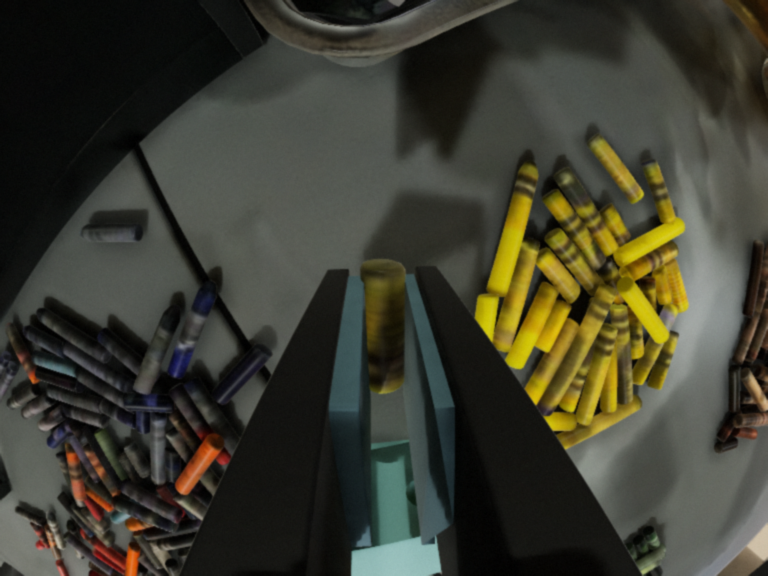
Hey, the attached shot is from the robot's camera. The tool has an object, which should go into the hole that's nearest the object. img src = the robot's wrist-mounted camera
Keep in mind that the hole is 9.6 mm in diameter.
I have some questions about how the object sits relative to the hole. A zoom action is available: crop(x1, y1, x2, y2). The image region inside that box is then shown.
crop(250, 176, 650, 576)
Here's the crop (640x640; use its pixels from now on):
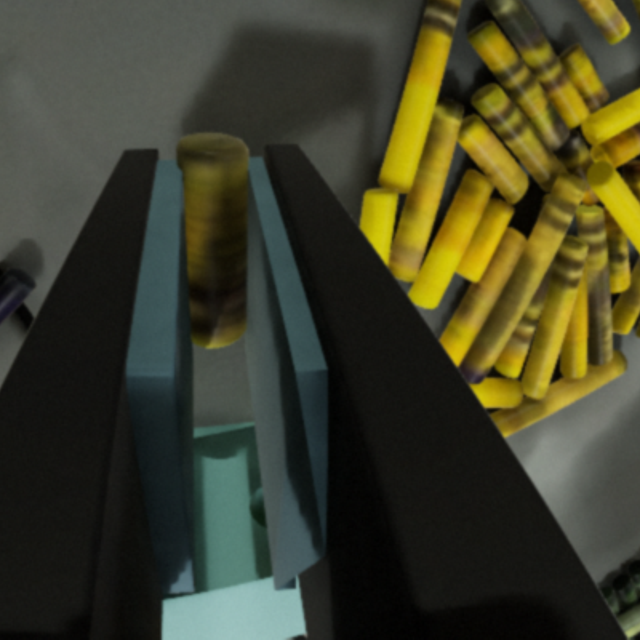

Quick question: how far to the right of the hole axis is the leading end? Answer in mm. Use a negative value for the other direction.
-8.8

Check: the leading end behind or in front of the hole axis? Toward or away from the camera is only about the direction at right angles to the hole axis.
behind

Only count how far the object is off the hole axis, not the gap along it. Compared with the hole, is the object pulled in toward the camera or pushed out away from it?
Pushed out
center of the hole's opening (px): [280, 505]
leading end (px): [216, 336]
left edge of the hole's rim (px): [248, 506]
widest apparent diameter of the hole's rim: 63 px
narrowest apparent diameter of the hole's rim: 48 px
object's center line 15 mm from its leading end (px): [215, 237]
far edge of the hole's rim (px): [279, 481]
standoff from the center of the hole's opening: 29.2 mm
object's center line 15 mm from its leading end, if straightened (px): [211, 238]
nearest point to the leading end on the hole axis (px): [286, 371]
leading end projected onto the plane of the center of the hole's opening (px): [224, 471]
